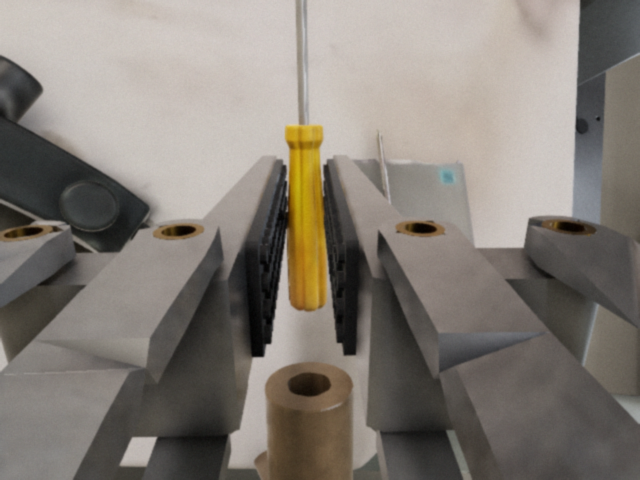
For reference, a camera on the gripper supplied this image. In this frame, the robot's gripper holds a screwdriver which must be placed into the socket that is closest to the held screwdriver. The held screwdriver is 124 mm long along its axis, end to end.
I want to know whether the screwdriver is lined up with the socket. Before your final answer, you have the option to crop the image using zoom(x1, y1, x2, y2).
zoom(160, 140, 470, 450)
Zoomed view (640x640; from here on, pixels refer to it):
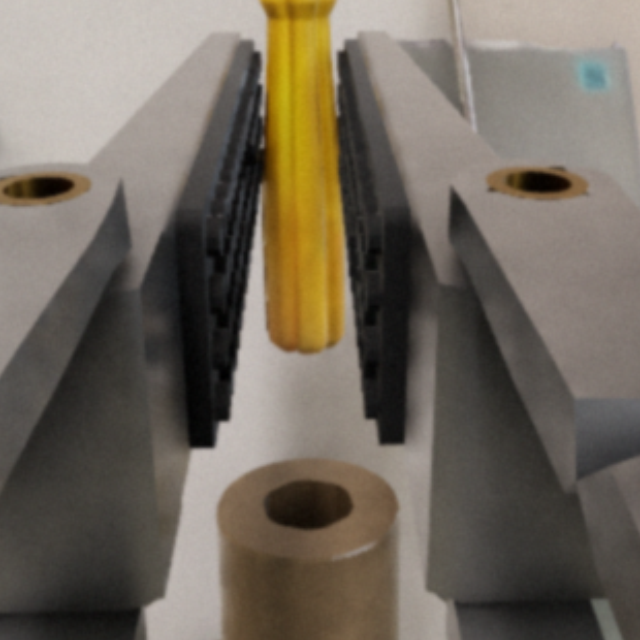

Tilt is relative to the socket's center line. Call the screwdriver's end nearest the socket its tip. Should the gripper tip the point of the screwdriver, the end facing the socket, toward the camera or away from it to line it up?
Toward the camera

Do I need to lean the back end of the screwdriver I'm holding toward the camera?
No.

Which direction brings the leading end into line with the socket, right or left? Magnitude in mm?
0.0 mm

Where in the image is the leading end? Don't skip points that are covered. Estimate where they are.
[305, 342]

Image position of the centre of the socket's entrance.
[308, 503]

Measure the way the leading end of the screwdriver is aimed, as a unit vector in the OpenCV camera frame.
[0.01, 0.95, 0.32]

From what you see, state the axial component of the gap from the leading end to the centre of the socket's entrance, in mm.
28.8

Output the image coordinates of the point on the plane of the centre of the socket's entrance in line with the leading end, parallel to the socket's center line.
[308, 502]

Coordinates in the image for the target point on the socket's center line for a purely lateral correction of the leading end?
[305, 342]
